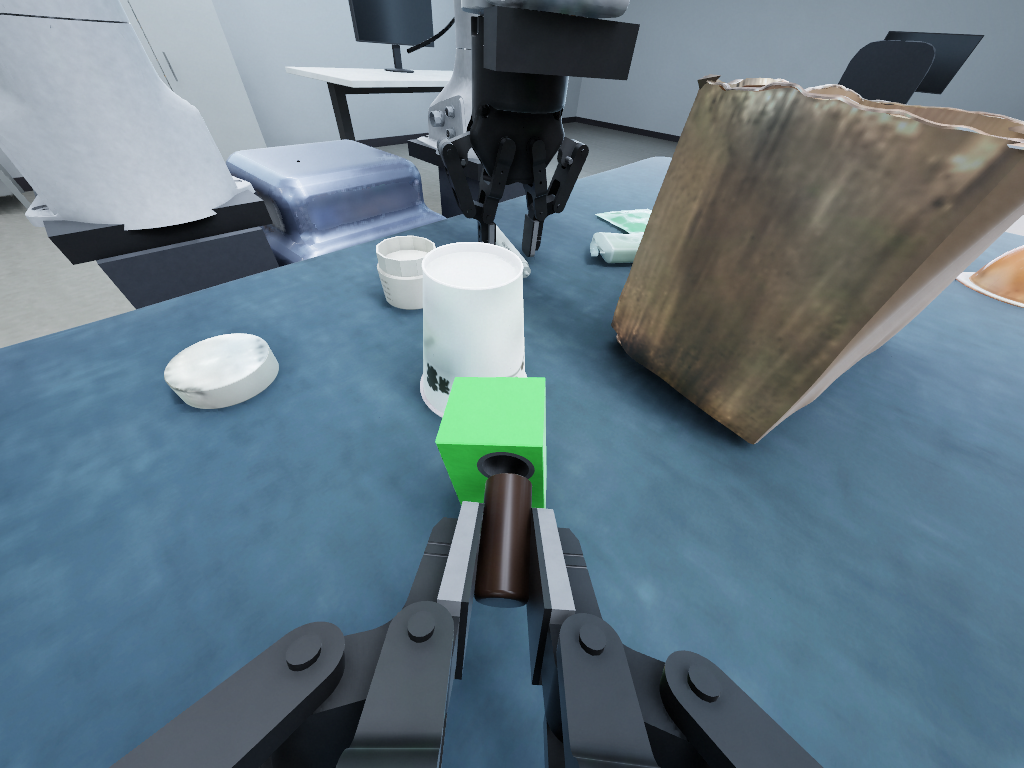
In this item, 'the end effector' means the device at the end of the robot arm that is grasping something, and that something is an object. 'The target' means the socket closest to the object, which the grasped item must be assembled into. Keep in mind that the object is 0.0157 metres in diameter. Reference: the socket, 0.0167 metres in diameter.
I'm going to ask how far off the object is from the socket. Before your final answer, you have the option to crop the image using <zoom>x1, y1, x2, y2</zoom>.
<zoom>370, 390, 600, 620</zoom>
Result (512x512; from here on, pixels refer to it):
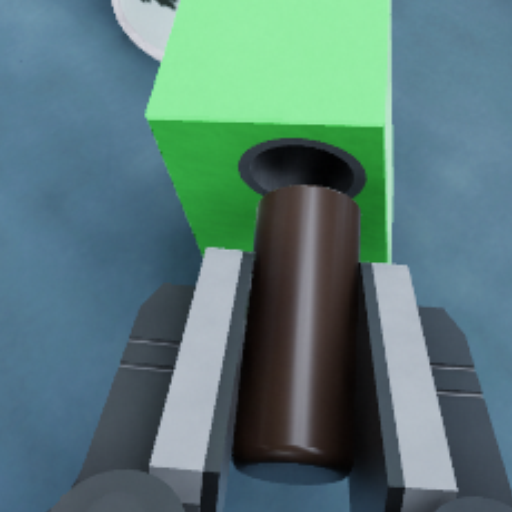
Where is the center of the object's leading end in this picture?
[309, 209]
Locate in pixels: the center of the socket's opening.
[301, 174]
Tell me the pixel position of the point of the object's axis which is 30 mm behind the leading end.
[294, 434]
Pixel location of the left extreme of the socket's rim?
[250, 168]
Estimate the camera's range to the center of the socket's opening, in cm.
12.3 cm
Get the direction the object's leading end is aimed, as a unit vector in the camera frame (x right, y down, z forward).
[0.06, -0.72, 0.69]
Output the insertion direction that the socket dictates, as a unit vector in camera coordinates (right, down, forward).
[0.09, -0.70, 0.70]
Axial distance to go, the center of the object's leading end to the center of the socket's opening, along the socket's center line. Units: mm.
6.9 mm
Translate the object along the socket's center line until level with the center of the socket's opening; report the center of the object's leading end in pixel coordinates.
[313, 169]
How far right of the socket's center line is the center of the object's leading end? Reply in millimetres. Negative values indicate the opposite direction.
1.7
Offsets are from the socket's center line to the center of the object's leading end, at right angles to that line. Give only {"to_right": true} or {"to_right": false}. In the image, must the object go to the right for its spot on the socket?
{"to_right": false}
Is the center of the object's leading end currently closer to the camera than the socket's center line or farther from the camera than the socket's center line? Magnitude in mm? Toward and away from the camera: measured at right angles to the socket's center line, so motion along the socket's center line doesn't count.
closer, 1.9 mm
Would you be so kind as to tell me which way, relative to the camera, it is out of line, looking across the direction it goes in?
Toward the camera
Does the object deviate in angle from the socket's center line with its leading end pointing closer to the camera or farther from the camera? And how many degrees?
closer, 1°
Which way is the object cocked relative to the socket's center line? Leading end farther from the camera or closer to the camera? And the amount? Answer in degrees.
closer, 1°
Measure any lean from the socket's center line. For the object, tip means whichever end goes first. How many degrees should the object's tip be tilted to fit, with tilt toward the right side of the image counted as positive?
2°
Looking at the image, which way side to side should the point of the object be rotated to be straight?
Right
